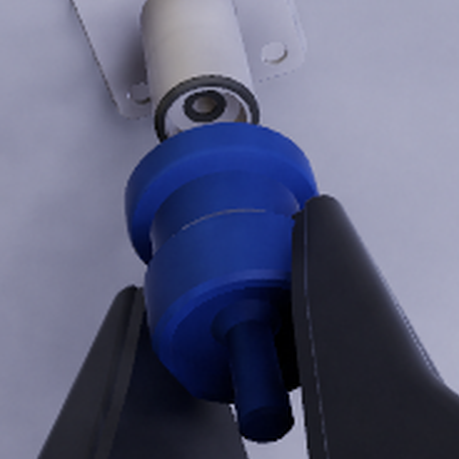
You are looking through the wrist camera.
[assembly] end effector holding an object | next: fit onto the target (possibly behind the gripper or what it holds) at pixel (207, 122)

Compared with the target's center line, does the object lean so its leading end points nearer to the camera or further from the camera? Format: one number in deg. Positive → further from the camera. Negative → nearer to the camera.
-3
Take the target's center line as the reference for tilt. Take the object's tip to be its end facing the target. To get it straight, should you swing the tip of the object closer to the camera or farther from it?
farther
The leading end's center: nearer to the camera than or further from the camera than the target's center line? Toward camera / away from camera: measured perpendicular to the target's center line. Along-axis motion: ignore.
nearer
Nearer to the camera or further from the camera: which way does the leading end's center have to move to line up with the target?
further
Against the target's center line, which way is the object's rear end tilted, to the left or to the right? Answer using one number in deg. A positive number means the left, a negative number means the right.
0
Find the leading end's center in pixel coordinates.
(218, 191)
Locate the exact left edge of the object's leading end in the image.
(124, 209)
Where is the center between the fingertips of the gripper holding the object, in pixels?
(273, 307)
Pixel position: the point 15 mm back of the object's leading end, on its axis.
(250, 346)
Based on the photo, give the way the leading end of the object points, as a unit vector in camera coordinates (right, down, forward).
[-0.13, -0.62, 0.78]
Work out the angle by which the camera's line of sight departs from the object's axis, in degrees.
43
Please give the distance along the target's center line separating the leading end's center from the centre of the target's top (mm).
10.7
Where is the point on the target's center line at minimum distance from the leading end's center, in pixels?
(224, 210)
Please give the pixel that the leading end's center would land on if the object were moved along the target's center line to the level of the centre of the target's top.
(202, 104)
